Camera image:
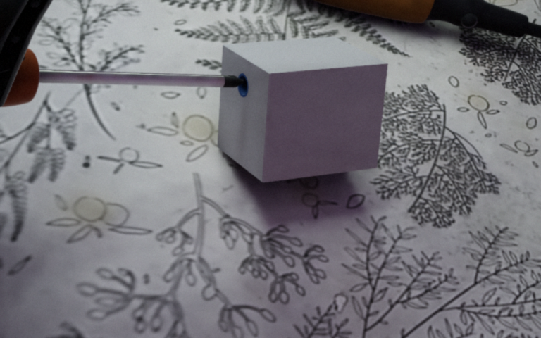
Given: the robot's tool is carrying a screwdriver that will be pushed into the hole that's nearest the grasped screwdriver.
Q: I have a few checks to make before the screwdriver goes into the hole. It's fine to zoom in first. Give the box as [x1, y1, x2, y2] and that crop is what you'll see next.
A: [160, 30, 280, 150]
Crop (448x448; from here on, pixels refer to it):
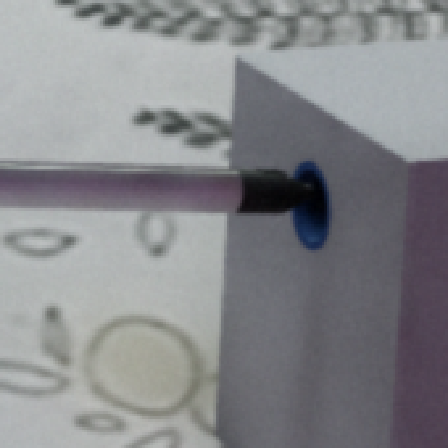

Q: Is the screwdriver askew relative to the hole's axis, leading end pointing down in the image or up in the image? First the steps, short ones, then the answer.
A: Leading end at (309, 193)
20 mm back along its center line: (105, 187)
If it were straight, that would be at (98, 211)
The difference has a component of 23.1 px up in the image
At about 11.88 px/mm, that's 23.1 / 11.88 = 1.9 mm
Its back end leans asin(1.9 / 20) = 5° that way, so its leading end points down in the image
Final answer: down

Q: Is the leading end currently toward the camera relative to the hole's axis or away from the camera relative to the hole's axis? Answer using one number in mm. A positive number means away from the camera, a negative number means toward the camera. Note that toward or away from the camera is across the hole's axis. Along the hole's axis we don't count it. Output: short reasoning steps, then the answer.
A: Leading end at (309, 193), hole at (310, 205)
Gap along the axis ≈ 2.3 mm
Pushed straight in, it lands at (333, 191)
Its miss has a component of 24.3 px toward the camera
Scale that way ≈ 5.05 px/mm
Offset = 24.3 / 5.05 = 4.8 mm
Final answer: -4.8

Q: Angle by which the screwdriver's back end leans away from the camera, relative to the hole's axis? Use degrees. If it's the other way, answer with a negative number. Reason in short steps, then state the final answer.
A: If it were straight, the screwdriver would be seen about 64° from end-on
It's seen about 60° from end-on
Its back end leans 64 - 60 = 4° toward the camera, so its leading end points away from the camera
Final answer: -4

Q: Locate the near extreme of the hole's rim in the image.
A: (326, 204)

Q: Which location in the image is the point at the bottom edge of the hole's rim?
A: (313, 243)
